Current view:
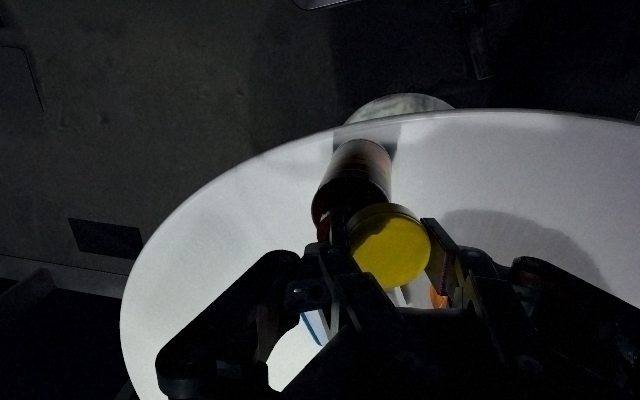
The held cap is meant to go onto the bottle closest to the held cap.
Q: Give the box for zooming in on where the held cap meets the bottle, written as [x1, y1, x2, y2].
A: [270, 100, 520, 350]
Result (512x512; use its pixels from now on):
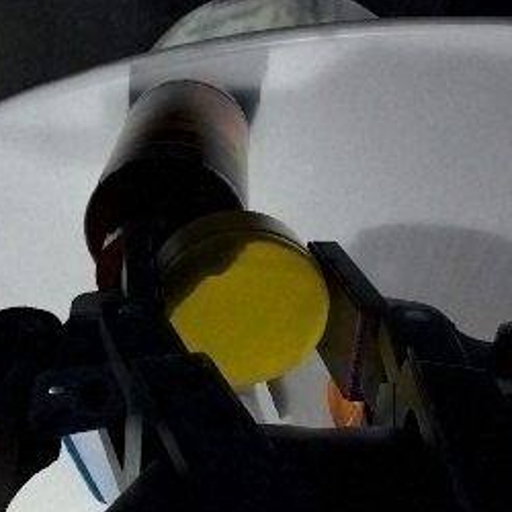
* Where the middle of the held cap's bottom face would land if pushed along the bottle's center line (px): (231, 261)
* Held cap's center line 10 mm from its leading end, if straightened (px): (229, 308)
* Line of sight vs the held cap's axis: 33°
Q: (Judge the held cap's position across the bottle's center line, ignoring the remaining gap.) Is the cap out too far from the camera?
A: No
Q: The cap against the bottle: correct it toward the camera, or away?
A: away
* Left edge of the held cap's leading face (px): (149, 279)
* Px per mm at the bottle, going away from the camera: 3.1
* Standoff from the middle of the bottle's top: 10.3 mm
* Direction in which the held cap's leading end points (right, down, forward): [0.00, -0.41, 0.91]
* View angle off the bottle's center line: 35°
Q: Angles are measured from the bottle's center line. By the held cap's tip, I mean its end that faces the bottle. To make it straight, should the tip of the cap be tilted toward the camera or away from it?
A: The tip should be tilted 4° toward the camera.
